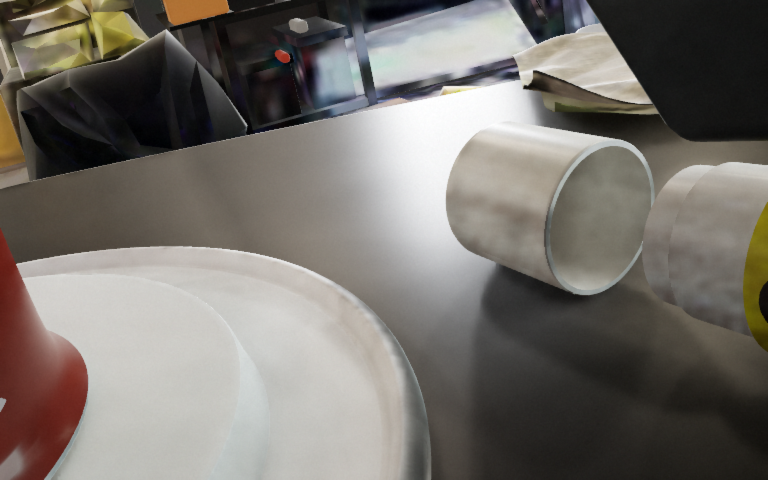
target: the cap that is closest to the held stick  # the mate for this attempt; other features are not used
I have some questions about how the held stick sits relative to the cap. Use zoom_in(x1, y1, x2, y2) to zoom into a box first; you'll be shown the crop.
zoom_in(388, 0, 768, 380)
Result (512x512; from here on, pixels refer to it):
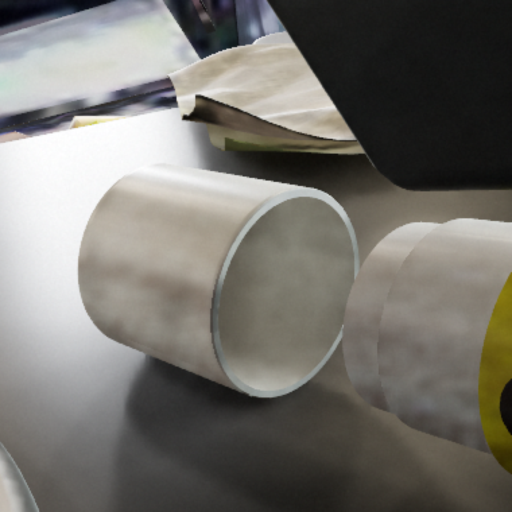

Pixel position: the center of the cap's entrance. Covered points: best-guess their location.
(289,295)

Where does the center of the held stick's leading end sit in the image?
(404,316)

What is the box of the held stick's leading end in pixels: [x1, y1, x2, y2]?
[339, 221, 464, 409]

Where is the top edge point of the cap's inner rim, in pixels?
(319,198)

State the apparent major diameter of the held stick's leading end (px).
192

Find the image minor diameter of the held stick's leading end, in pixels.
120

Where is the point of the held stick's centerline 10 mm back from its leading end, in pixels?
(476,332)

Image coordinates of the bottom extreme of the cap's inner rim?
(260,391)

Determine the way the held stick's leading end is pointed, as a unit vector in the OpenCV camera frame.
[-0.53, -0.19, 0.83]

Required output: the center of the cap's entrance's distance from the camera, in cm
15.9 cm

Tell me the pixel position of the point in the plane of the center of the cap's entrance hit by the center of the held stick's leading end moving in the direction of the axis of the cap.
(282,283)

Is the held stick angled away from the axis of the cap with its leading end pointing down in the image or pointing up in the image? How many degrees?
3° down

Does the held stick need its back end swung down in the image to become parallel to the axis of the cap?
Yes

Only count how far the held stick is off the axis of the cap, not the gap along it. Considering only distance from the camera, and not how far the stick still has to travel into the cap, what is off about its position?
It is too close to the camera

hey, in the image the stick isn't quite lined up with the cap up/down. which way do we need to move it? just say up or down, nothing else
down

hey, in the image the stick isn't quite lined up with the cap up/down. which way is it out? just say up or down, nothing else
up

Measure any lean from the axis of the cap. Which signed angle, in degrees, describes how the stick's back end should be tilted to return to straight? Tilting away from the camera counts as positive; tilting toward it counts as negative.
+3°
